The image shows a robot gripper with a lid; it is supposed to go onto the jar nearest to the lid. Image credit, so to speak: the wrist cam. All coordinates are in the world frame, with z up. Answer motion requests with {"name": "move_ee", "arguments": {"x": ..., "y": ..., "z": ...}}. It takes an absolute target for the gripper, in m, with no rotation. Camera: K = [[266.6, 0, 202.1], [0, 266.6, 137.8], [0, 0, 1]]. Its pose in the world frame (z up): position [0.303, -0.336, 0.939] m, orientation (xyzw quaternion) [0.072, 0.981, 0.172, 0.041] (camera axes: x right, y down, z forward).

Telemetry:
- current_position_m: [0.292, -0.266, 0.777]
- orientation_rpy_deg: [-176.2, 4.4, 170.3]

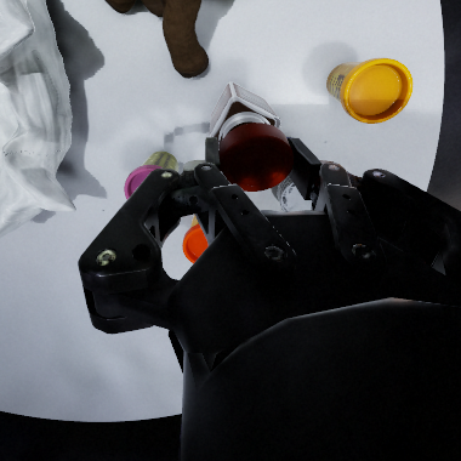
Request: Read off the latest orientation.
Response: [-176.2, 4.4, 170.3]
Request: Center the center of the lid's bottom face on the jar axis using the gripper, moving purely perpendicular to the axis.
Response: {"name": "move_ee", "arguments": {"x": 0.294, "y": -0.267, "z": 0.777}}
